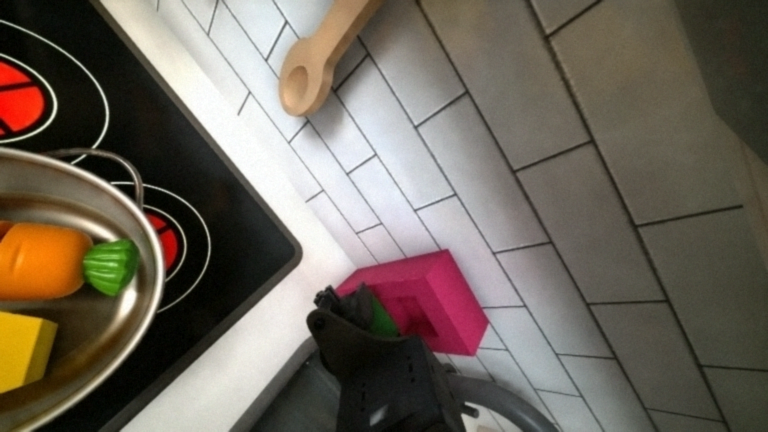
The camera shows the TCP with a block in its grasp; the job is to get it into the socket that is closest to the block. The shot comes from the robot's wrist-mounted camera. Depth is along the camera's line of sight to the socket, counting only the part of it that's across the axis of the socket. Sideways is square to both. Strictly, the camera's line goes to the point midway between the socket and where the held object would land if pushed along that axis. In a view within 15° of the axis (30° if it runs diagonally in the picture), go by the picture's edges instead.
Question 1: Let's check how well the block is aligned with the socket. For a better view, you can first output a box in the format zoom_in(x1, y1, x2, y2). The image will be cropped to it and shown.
zoom_in(300, 230, 460, 390)
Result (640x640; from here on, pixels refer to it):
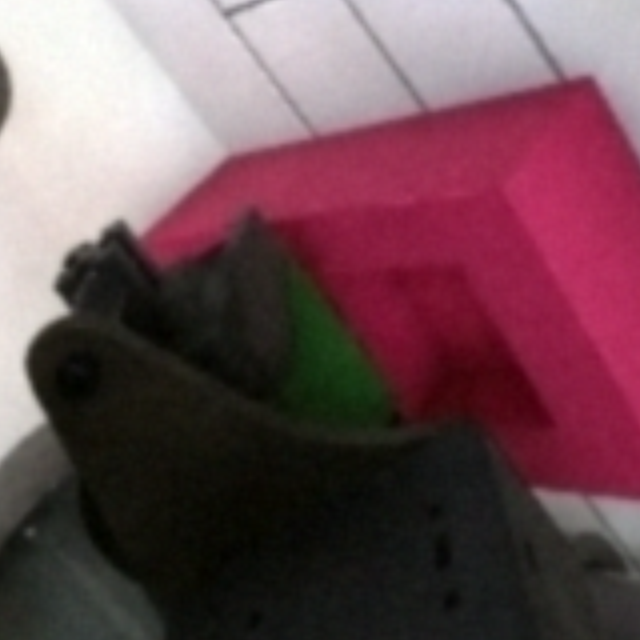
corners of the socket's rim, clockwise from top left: [319, 274], [459, 263], [559, 428], [410, 419]
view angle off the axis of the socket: 57.6°

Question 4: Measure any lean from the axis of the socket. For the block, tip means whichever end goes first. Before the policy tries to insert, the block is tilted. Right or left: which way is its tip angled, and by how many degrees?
Left, 11.9 degrees

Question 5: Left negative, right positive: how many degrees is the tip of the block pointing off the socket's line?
-11.9°

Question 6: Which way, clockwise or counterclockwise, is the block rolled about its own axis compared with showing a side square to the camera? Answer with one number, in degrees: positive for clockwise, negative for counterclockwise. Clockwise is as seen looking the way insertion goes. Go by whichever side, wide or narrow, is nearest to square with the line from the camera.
32.5
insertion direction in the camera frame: [0.57, -0.45, 0.69]

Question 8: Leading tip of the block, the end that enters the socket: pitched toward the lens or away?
Away
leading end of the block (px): [265, 345]
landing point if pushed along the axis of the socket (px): [334, 266]
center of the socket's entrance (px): [432, 347]
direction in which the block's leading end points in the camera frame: [0.34, -0.44, 0.83]

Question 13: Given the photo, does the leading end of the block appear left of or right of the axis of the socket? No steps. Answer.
left

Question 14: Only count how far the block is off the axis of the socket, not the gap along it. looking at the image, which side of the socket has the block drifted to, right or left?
left
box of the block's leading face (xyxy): [138, 245, 399, 433]
